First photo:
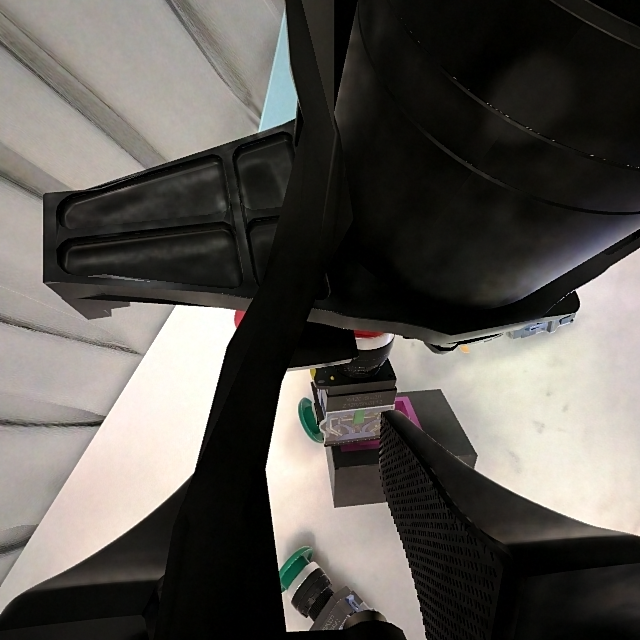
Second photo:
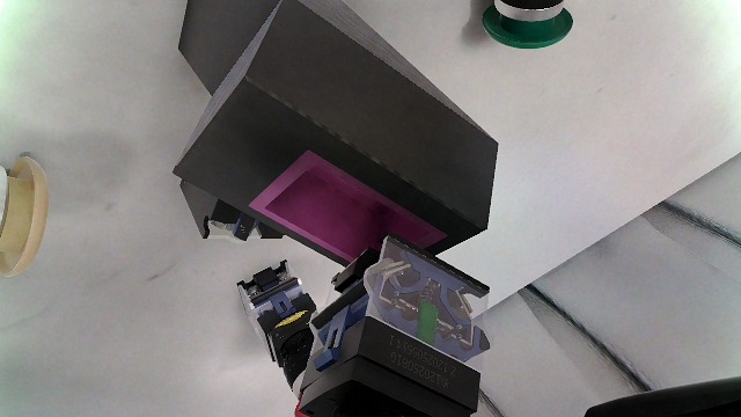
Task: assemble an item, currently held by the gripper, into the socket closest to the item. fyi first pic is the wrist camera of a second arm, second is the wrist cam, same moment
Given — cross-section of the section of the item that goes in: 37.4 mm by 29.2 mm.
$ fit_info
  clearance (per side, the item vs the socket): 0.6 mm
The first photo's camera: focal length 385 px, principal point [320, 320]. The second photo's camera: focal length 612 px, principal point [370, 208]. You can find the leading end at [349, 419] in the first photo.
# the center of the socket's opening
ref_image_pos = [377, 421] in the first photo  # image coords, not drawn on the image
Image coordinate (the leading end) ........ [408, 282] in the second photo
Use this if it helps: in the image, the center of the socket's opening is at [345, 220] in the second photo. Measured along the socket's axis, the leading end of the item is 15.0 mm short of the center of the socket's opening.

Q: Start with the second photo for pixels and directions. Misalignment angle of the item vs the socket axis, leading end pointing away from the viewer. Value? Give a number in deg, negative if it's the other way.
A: 6
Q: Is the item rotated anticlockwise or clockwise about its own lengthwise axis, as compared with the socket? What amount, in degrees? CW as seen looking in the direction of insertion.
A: Anticlockwise, 4 degrees
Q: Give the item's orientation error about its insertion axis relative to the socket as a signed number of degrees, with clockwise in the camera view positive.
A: -4°
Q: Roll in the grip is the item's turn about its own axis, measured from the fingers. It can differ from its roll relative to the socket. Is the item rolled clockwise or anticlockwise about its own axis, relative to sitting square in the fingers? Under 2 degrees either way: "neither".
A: Clockwise
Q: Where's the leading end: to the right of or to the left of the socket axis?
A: Right
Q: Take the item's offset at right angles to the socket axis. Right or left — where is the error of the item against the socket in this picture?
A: Right
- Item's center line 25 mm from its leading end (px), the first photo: [353, 385]
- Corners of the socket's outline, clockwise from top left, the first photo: [339, 405], [402, 400], [419, 439], [347, 446]
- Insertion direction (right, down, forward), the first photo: [0.01, 0.86, 0.52]
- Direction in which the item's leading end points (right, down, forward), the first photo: [-0.04, 0.81, 0.59]
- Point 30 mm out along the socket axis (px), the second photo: [317, 313]
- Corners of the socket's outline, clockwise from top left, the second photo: [263, 208], [315, 162], [430, 232], [369, 266]
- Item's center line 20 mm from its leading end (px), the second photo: [395, 347]
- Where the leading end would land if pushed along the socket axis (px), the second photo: [417, 236]
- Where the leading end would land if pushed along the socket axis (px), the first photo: [348, 439]
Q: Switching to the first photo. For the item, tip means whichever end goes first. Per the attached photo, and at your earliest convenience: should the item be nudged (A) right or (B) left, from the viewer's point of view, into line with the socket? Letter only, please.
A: A
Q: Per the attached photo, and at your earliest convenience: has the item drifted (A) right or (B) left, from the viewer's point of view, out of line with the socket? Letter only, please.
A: B
